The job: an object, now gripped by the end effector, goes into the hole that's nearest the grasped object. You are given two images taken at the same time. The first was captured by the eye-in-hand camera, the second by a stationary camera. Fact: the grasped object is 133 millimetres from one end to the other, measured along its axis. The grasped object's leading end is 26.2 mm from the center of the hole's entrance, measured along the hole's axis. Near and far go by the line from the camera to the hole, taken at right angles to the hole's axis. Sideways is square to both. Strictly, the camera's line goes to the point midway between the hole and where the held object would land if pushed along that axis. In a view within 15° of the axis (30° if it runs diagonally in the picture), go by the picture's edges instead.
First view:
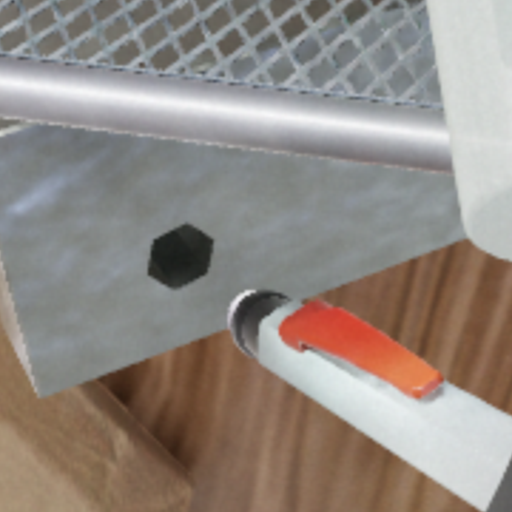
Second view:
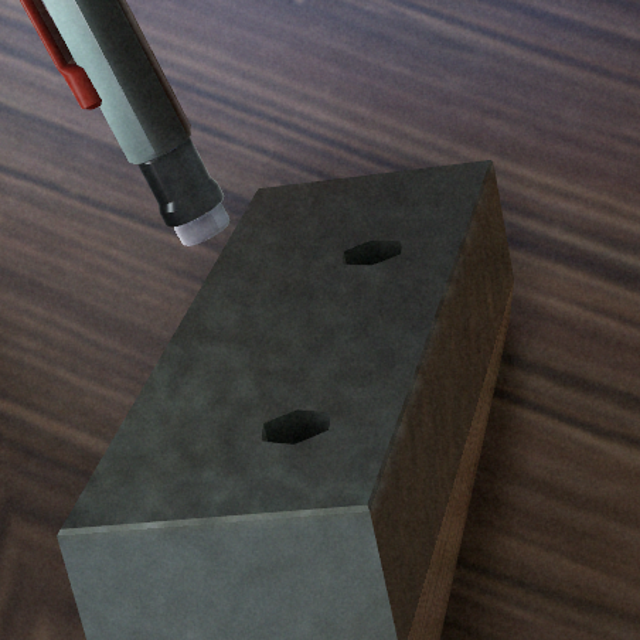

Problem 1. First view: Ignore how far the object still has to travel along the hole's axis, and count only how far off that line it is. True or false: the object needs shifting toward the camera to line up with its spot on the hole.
False

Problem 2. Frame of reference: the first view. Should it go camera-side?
No.

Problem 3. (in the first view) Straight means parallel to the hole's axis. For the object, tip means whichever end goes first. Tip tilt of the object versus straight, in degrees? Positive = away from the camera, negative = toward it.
+14°

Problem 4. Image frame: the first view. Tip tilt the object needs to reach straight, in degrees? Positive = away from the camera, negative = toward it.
-14°

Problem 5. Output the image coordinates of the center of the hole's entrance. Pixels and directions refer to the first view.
(180, 256)

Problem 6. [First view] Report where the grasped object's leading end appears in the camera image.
(252, 316)

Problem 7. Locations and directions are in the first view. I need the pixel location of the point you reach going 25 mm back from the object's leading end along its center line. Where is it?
(339, 369)

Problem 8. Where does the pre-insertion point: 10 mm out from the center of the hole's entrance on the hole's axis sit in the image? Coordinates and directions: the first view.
(207, 292)

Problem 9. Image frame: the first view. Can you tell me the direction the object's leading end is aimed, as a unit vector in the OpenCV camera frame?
[-0.40, -0.07, 0.91]

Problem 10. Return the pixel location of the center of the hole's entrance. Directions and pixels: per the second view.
(295, 426)

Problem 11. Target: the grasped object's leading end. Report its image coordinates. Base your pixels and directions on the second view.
(207, 234)

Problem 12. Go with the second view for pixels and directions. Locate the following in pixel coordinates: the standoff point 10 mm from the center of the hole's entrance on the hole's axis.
(279, 354)

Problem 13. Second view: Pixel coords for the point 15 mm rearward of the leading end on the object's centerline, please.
(149, 123)

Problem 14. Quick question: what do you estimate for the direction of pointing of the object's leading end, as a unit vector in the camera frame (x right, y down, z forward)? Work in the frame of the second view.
[0.45, 0.84, 0.29]

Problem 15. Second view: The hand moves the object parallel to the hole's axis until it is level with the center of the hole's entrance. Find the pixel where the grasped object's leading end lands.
(253, 428)

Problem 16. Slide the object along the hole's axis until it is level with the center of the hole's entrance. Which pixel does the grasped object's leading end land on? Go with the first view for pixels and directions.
(177, 218)

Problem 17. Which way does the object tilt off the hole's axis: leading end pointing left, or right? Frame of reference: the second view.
right

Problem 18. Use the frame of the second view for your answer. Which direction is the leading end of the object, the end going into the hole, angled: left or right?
right

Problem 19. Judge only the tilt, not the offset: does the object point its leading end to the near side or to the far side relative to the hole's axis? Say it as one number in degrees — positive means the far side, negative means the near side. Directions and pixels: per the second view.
-8

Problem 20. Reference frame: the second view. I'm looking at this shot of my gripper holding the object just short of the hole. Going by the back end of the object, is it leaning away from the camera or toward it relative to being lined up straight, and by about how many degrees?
Away from the camera, 8°
